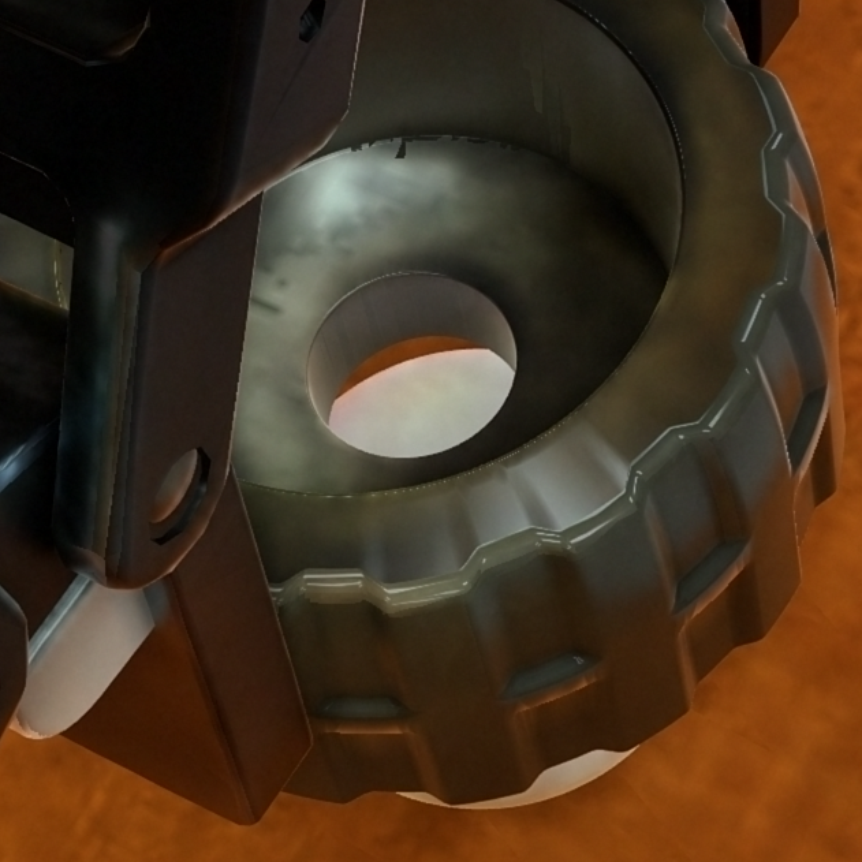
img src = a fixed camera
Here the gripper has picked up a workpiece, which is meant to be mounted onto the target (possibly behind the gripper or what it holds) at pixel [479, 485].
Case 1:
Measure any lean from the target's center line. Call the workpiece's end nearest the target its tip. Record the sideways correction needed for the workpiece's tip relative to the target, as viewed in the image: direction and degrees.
Left, 7°
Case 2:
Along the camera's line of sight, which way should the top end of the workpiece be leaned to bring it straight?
Toward the camera
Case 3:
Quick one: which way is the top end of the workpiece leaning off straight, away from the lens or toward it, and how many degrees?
Away from the lens, 4°
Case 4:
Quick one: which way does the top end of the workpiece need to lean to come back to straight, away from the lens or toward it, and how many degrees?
Toward the lens, 4°
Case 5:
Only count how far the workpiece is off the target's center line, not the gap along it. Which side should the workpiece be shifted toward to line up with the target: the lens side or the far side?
the lens side
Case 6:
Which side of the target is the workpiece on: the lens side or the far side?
the far side
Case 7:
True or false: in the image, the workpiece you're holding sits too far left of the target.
True
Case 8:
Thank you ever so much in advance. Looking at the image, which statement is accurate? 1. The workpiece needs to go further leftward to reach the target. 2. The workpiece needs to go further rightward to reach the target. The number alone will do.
2
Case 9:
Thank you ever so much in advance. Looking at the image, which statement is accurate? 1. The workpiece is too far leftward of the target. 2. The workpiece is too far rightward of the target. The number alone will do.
1
